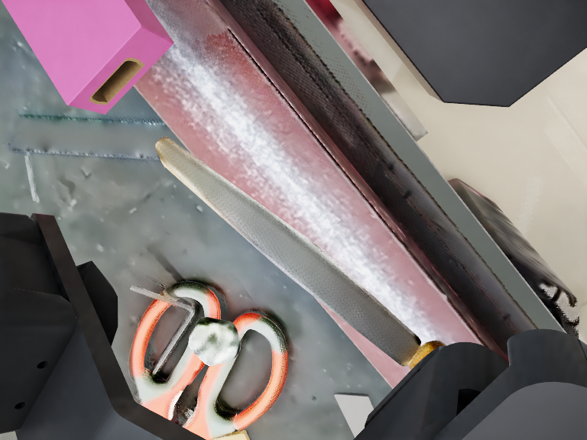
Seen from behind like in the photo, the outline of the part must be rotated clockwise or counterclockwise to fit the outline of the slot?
clockwise
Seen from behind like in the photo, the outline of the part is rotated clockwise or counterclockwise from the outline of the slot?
counterclockwise
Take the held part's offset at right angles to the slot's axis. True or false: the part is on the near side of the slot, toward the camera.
False
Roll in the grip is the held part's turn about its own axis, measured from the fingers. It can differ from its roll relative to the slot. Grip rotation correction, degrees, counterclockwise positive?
-16°
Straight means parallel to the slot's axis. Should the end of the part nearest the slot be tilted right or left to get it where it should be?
right
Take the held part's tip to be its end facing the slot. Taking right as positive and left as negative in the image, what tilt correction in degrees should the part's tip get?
16°
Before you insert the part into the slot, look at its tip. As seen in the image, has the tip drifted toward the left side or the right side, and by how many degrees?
The left side, 16 degrees
